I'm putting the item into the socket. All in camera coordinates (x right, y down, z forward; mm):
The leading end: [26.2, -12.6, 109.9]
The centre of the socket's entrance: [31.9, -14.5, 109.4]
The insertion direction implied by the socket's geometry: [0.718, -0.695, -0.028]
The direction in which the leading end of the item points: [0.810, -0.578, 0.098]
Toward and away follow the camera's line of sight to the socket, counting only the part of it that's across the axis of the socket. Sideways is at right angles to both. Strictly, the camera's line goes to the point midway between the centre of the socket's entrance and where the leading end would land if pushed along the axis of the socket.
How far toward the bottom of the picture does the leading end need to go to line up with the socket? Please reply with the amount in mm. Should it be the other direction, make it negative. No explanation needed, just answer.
3
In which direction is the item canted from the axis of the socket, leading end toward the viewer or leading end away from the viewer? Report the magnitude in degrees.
8° away
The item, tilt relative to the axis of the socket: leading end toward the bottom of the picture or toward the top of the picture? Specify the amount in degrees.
8° down
